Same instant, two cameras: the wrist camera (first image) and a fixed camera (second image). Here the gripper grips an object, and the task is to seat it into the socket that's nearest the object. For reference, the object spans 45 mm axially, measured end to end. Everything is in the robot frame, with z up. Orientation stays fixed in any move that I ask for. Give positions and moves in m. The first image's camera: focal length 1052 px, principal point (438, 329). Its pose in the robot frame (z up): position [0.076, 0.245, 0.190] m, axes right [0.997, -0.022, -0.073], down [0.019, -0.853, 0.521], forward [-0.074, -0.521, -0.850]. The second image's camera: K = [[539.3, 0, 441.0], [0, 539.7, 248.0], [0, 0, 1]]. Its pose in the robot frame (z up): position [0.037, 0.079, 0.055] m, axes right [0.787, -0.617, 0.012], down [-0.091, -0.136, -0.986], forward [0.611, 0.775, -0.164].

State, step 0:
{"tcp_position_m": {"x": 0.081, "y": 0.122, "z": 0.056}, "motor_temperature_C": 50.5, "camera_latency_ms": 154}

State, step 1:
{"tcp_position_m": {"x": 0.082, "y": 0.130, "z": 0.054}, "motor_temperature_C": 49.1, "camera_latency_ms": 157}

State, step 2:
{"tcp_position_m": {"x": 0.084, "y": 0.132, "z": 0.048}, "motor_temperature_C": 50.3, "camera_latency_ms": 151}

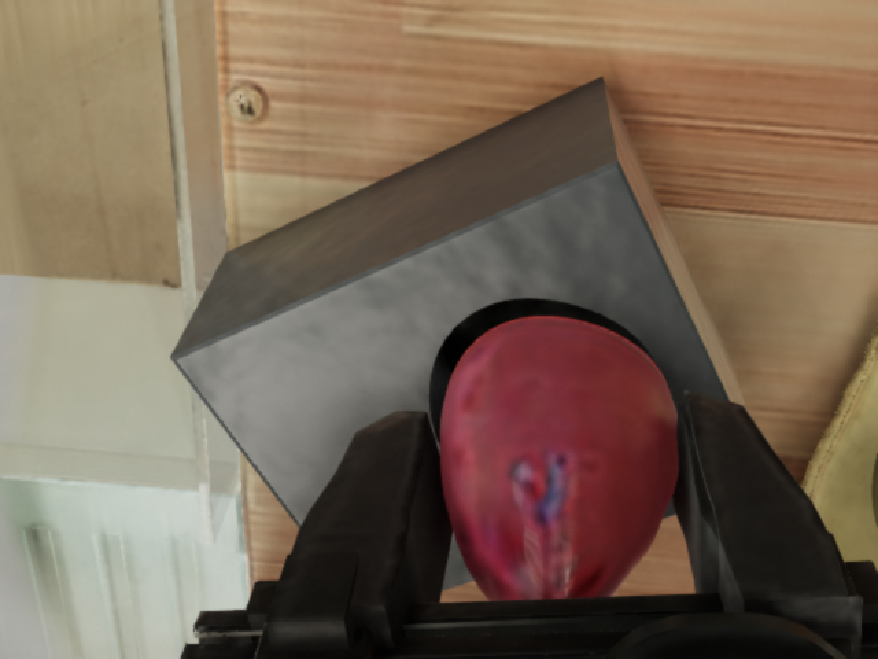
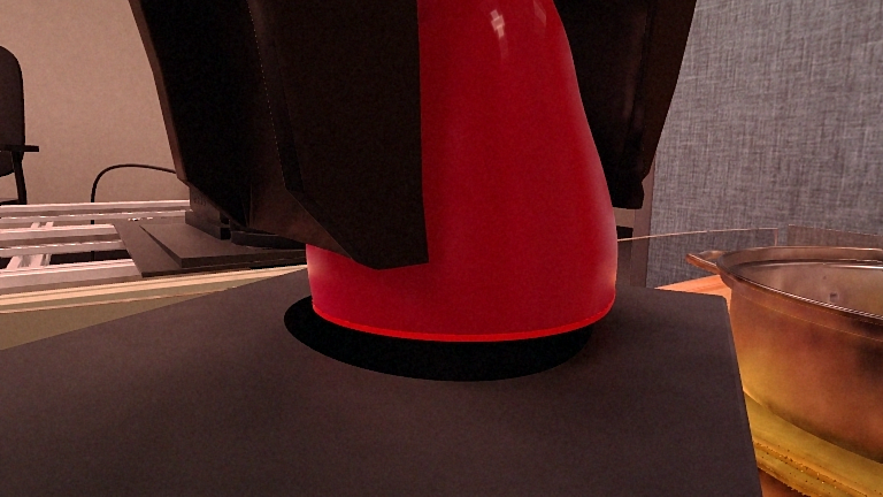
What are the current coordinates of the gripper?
{"x": 0.084, "y": 0.132, "z": 0.048}
